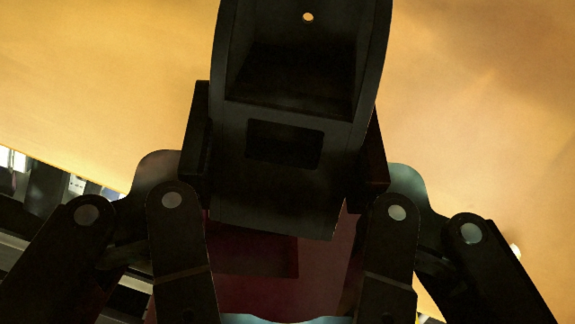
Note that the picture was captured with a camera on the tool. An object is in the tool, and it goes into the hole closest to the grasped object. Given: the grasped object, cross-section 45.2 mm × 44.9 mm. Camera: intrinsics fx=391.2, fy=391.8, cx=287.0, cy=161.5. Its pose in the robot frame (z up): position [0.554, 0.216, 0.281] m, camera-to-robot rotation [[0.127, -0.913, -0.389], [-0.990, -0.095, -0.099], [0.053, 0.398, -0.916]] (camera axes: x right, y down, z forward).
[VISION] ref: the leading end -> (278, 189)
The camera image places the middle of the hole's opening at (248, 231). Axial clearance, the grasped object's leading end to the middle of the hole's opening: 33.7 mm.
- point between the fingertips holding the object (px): (284, 96)
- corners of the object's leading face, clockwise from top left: (236, 146), (335, 163), (331, 243), (208, 221)
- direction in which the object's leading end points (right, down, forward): [-0.13, 0.76, 0.64]
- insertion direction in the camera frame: [-0.14, 0.76, 0.64]
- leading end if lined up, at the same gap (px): (254, 179)
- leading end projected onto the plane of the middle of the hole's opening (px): (269, 241)
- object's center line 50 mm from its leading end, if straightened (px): (297, 78)

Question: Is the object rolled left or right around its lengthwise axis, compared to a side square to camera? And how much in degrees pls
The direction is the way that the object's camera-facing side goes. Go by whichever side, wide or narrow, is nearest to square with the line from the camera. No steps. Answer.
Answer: left, 2°

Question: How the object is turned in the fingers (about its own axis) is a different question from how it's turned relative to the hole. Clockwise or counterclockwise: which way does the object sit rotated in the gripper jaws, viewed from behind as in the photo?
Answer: Clockwise

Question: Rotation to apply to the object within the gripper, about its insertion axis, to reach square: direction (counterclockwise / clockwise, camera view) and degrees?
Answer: counterclockwise, 9°

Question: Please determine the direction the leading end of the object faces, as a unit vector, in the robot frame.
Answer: [-0.96, -0.01, -0.29]

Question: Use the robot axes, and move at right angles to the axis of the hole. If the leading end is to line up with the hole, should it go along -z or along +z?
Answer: -z

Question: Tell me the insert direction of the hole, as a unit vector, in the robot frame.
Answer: [-0.96, 0.00, -0.29]

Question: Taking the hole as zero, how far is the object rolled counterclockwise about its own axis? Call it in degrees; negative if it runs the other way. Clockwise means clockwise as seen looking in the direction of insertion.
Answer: -8

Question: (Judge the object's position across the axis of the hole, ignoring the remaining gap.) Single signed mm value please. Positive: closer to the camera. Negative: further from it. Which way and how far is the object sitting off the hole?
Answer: 4.2

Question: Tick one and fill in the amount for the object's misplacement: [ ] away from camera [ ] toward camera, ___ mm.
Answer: Toward camera, 4.2 mm
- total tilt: 0°
